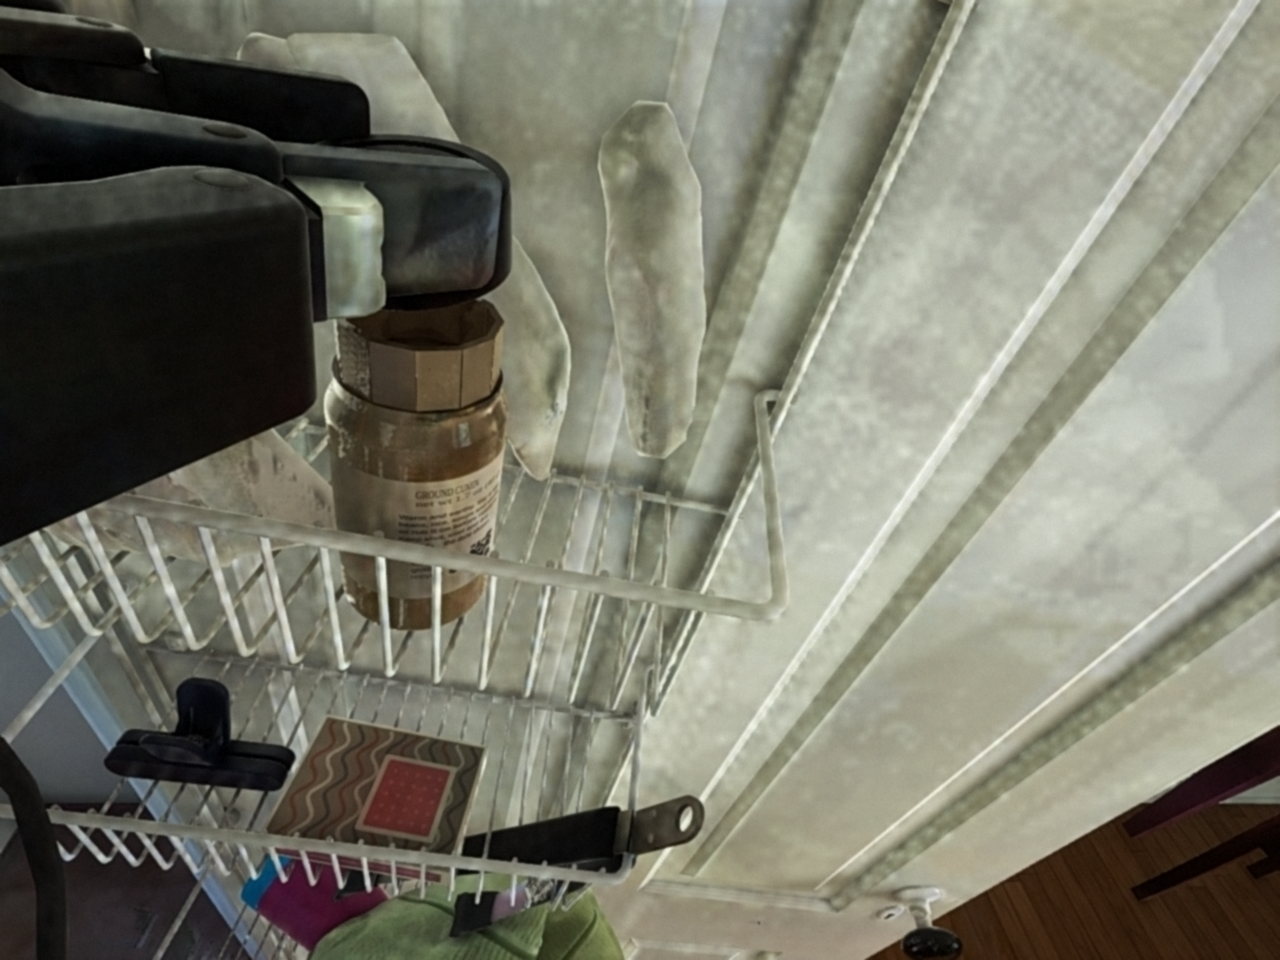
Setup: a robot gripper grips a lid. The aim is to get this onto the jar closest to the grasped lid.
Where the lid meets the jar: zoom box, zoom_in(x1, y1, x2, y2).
zoom_in(200, 120, 550, 470)
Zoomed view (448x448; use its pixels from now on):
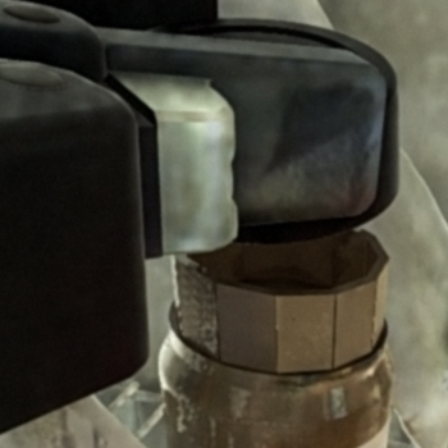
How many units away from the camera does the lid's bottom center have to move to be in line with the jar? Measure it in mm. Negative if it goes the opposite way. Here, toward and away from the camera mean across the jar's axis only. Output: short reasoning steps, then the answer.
Bottom at (271, 176), jar at (283, 244)
Gap along the axis ≈ 13.4 mm
Pushed straight on, it lands at (271, 247)
Its miss has a component of 3.8 px nearer to the camera
Scale that way ≈ 2.36 px/mm
Offset = 3.8 / 2.36 = 1.6 mm
Answer: 1.6
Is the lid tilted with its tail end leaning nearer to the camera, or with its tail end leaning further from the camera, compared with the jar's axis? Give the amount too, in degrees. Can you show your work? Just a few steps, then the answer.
If it were straight, the lid would be seen about 69° from end-on
It's seen about 63° from end-on
Its tail end leans 69 - 63 = 6° nearer to the camera, so its bottom points further from the camera
Answer: Nearer, 6 deg
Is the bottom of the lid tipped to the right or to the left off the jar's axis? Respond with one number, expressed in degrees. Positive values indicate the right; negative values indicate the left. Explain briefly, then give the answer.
Bottom at (271, 176)
10 mm back along its center line: (261, 119)
If it were straight, that would be at (271, 117)
The difference has a component of 9.5 px to the left
At about 6.48 px/mm, that's 9.5 / 6.48 = 1.5 mm
Its tail end leans asin(1.5 / 10) = 9° that way, so its bottom points to the right
Answer: 9
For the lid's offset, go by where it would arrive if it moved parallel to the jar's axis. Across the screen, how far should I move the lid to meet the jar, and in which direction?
2.0 mm to the right
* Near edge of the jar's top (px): (283, 295)
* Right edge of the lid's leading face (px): (400, 175)
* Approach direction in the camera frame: [-0.23, 0.76, 0.60]
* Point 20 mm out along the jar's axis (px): (283, 136)
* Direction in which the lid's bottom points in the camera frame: [-0.12, 0.68, 0.73]
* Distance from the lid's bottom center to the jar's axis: 2.6 mm
